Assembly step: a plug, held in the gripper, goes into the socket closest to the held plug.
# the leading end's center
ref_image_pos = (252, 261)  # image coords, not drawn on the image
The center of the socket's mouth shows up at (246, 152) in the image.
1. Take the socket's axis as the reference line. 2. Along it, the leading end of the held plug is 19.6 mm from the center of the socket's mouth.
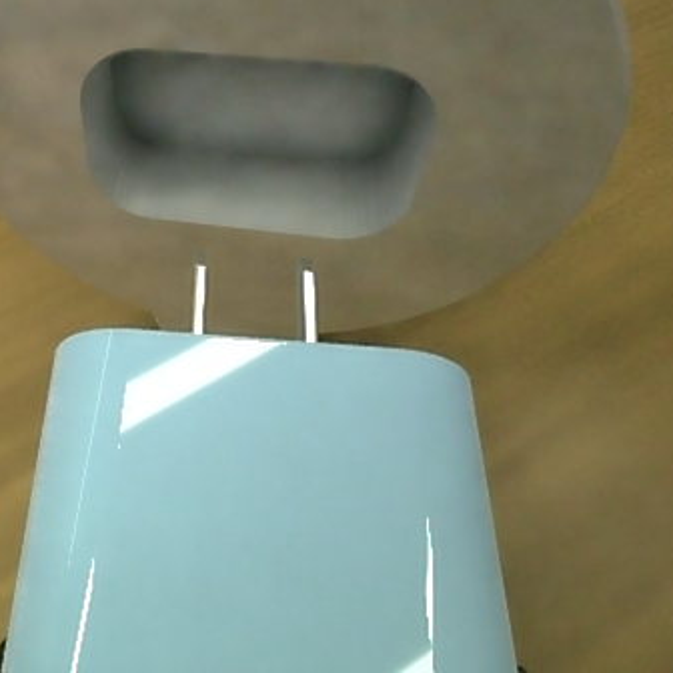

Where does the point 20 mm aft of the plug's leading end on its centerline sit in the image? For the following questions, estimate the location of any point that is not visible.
(250, 421)
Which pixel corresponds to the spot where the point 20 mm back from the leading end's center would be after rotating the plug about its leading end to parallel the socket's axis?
(237, 407)
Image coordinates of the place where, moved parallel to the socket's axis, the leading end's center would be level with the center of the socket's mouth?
(262, 154)
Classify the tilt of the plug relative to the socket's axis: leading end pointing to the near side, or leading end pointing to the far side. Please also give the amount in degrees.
near side, 9.7°
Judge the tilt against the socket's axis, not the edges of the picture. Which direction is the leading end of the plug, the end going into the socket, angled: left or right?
left
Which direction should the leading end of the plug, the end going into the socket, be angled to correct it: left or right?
right
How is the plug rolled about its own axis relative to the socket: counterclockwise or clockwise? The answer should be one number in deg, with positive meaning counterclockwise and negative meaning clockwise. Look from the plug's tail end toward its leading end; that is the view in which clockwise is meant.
-1.1
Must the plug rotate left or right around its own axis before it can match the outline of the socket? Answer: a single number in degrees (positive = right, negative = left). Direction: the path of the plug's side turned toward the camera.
-1.1
